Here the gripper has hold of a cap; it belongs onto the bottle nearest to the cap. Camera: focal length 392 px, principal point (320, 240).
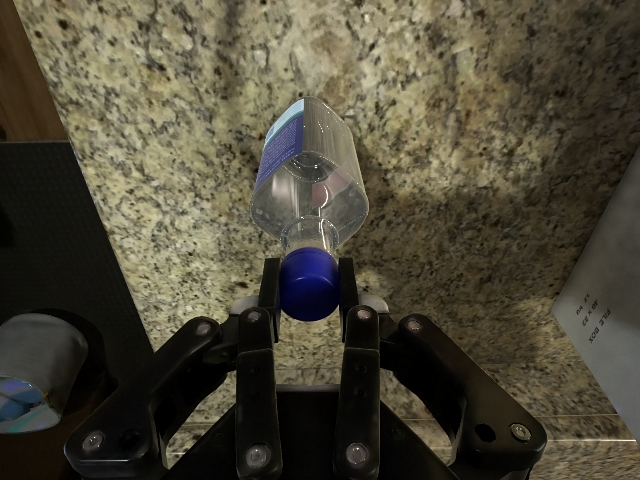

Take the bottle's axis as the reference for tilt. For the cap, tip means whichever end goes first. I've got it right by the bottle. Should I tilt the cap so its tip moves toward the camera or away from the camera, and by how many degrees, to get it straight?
Tip toward the camera, 5°
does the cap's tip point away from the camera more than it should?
yes
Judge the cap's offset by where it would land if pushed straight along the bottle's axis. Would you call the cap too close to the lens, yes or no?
No
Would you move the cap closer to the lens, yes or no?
Yes
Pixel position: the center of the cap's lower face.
(308, 272)
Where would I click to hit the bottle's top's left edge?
(285, 264)
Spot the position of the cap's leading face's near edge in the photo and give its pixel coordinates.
(308, 247)
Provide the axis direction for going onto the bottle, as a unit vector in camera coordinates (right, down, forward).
[-0.02, -0.59, 0.81]
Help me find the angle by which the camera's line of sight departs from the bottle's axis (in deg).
40 degrees
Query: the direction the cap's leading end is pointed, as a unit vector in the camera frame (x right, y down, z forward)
[-0.02, -0.52, 0.85]
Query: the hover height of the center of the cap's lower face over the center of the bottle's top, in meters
0.0042 m
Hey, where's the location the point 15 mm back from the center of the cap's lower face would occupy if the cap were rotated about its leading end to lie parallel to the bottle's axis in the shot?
(308, 292)
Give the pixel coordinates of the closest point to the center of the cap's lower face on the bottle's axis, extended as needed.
(309, 269)
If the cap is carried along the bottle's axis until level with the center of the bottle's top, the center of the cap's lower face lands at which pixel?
(308, 267)
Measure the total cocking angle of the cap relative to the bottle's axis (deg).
5 degrees
